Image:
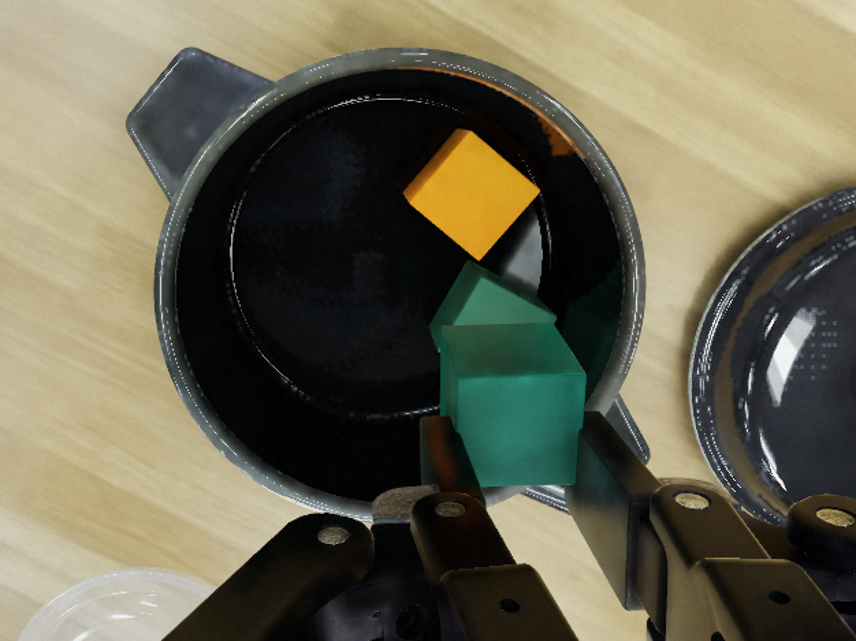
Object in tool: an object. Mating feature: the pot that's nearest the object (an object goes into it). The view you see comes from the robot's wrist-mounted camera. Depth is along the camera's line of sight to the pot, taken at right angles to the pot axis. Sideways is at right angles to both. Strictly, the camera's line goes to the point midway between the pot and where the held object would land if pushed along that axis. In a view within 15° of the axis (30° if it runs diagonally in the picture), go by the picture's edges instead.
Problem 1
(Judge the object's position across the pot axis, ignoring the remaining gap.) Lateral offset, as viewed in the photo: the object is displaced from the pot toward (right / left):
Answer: Right
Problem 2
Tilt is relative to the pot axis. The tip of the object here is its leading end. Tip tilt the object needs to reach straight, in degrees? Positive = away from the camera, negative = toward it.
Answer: +8°
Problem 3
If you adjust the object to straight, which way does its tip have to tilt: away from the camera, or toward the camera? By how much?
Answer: Away from the camera, 8 degrees
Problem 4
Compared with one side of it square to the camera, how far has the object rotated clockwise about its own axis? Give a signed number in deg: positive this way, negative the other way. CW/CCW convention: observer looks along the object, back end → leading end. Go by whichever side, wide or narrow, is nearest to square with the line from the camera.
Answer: +22
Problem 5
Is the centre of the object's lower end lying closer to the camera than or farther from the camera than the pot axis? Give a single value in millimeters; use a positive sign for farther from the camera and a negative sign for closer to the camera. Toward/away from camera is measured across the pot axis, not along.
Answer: +20.3
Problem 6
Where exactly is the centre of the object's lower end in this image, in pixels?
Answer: [495, 373]
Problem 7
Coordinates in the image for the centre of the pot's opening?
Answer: [399, 301]
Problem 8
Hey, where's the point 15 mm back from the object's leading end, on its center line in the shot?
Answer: [508, 406]
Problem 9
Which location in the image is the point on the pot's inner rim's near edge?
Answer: [304, 87]
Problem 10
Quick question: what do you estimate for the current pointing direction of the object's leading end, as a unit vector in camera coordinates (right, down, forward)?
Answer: [0.01, -0.31, 0.95]
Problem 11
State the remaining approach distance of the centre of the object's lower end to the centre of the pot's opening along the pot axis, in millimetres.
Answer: Unclear when looking along the axis: about 13 to 33 mm. A side view would settle it.
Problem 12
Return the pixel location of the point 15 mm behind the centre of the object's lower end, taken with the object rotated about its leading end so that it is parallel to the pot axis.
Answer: [508, 397]
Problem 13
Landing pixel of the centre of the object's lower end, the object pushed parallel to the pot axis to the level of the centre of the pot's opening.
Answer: [482, 350]
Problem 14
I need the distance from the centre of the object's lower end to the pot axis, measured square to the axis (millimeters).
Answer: 24.6
